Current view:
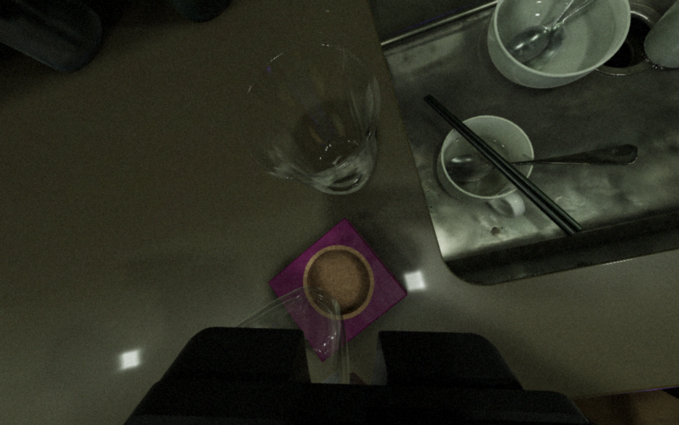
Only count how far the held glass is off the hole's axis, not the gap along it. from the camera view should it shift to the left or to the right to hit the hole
to the right

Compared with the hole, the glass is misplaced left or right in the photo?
Left

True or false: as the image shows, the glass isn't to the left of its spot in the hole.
False

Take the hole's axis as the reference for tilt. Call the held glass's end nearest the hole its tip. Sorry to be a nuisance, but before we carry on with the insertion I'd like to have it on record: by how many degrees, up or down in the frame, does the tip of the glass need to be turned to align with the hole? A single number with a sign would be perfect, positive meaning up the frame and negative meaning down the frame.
-18°

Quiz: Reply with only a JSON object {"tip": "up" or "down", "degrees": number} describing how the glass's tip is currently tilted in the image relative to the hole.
{"tip": "up", "degrees": 18}

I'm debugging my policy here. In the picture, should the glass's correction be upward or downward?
Upward
